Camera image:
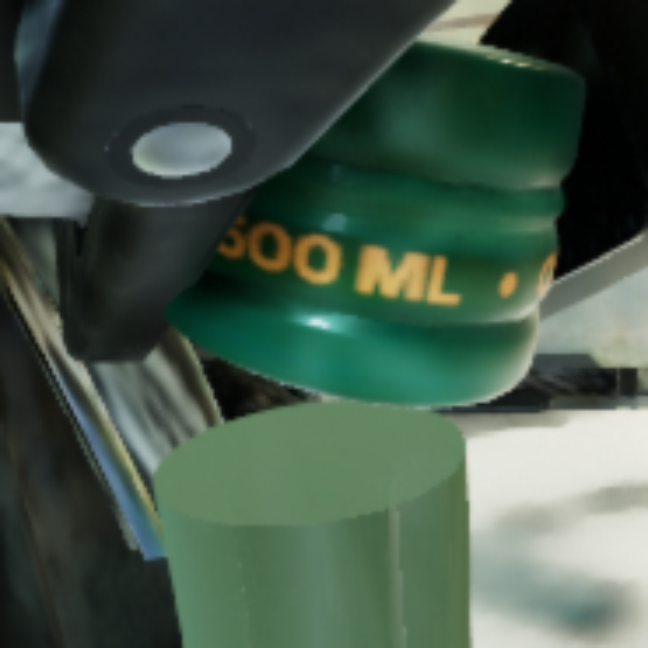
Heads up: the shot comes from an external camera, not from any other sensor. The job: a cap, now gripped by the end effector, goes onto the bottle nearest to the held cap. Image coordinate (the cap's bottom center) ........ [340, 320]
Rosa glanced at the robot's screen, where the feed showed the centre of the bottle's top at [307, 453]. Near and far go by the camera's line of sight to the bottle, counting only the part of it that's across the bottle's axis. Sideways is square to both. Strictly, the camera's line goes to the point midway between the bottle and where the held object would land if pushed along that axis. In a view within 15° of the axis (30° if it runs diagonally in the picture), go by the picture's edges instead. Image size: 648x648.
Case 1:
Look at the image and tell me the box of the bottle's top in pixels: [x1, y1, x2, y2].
[152, 399, 466, 527]
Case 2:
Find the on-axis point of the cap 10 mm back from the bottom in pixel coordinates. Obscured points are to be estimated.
[357, 199]
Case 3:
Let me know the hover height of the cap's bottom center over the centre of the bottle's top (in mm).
8.9
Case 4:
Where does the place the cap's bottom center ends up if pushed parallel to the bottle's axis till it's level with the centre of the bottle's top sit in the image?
[355, 425]
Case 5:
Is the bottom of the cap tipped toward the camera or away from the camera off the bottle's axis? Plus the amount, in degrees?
9.3 deg away
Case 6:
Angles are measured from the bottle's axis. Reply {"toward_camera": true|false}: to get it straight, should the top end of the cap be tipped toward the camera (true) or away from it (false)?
{"toward_camera": false}
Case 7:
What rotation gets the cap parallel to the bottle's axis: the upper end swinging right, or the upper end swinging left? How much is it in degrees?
17.9 deg left
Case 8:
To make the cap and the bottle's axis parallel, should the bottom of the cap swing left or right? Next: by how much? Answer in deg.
17.9 deg right
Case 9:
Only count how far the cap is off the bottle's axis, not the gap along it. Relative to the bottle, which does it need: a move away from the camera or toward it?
toward
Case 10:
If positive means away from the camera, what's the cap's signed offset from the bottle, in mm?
+4.9 mm
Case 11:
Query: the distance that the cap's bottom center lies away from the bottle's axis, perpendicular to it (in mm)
6.5
